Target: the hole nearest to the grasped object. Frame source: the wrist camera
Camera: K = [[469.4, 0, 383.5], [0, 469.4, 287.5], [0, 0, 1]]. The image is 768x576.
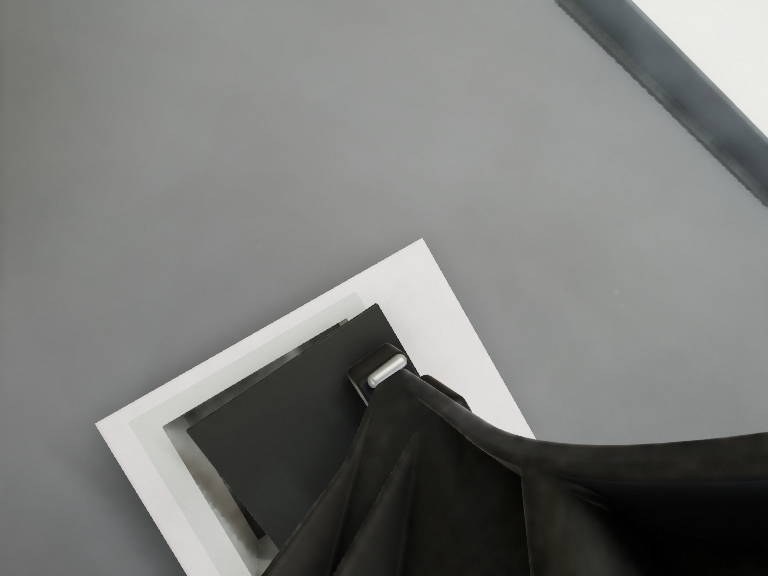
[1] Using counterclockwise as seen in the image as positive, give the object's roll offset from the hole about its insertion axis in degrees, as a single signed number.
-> 3.2

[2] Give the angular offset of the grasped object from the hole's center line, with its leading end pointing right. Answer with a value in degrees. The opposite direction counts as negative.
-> -6.6

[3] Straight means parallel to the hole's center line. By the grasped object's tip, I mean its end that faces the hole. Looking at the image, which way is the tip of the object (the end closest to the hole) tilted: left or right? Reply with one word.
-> left

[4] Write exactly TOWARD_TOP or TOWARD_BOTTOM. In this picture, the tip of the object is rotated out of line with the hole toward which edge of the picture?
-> TOWARD_TOP

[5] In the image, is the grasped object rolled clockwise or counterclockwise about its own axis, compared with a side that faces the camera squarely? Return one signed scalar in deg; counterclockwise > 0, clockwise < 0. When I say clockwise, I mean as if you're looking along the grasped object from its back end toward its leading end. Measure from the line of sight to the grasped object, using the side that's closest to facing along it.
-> 3.5

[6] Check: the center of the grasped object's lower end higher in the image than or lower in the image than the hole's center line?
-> Higher

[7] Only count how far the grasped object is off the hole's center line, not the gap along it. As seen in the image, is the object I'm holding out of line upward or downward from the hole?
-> upward
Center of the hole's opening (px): (302, 443)
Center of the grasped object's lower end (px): (333, 432)
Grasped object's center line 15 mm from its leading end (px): (344, 451)
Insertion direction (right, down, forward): [-0.22, 0.08, 0.97]
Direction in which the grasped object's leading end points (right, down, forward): [-0.33, -0.10, 0.94]
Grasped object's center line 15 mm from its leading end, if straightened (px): (339, 443)
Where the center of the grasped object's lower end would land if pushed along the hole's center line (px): (329, 424)
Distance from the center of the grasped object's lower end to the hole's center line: 11.4 mm
